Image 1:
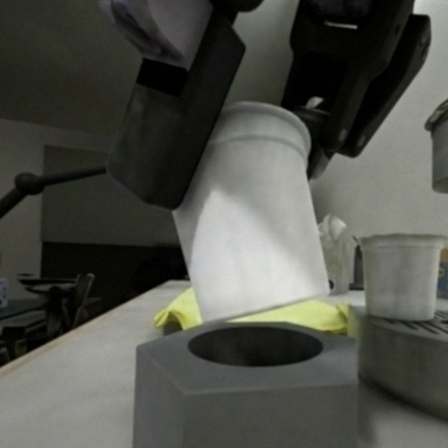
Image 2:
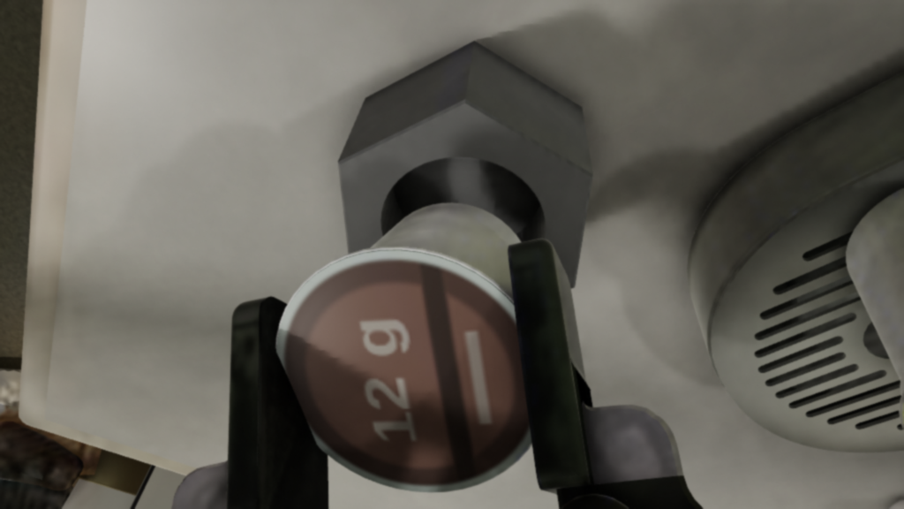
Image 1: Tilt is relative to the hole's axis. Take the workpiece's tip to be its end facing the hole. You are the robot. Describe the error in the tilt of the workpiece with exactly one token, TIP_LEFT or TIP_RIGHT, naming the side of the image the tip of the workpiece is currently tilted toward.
TIP_RIGHT
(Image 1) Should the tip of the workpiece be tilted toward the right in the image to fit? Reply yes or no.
no
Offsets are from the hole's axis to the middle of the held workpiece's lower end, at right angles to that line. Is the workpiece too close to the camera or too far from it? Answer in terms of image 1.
Too close
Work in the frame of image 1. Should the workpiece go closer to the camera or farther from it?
Farther
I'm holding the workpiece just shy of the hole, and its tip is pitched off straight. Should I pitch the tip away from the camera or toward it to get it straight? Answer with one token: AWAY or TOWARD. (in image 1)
AWAY
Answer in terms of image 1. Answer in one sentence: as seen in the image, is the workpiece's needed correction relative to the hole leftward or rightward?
Its needed correction is leftward.
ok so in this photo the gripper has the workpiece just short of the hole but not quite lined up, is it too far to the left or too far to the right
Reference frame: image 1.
too far to the right
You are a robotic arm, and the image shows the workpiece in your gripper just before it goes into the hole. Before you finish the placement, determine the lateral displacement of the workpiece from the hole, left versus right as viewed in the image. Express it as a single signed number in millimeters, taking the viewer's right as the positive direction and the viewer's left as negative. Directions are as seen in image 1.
+3 mm
